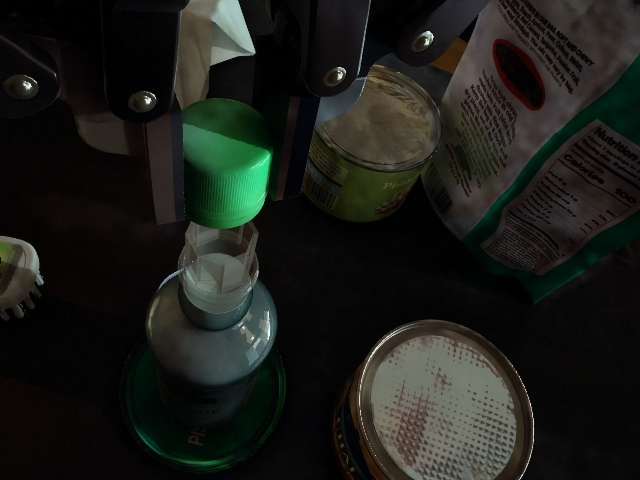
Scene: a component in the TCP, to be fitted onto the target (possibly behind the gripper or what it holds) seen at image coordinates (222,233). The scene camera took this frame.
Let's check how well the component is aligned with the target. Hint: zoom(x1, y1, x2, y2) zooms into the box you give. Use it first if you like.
zoom(110, 120, 310, 320)
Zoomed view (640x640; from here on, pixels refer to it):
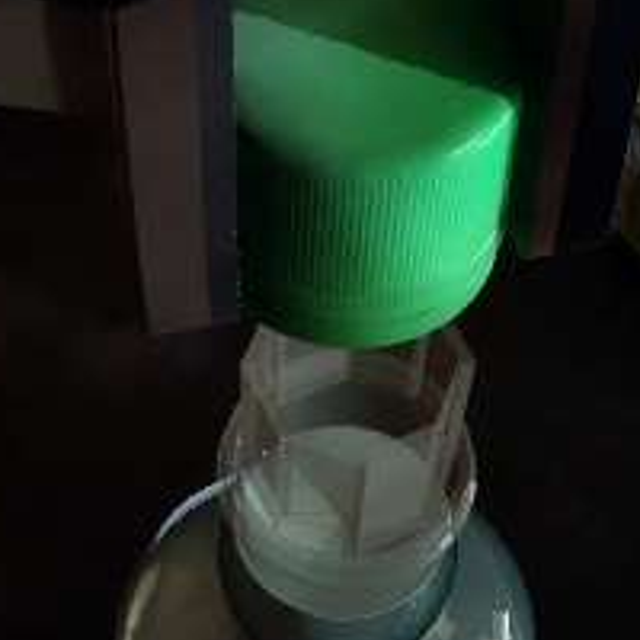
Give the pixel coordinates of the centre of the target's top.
(360, 363)
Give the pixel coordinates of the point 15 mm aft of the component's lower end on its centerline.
(355, 109)
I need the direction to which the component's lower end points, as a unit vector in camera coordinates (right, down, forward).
[-0.18, 0.54, 0.82]
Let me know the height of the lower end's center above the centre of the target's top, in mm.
12.5 mm
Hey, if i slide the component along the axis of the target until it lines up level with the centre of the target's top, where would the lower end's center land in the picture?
(343, 306)
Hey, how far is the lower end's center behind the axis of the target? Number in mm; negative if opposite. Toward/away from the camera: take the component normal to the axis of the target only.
5.8
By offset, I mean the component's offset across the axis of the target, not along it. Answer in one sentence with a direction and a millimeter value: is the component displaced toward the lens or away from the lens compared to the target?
It is displaced 5.8 mm away from the lens.
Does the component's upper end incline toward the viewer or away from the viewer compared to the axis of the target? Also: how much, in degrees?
Away, 4°
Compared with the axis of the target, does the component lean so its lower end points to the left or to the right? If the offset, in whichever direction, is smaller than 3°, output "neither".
neither
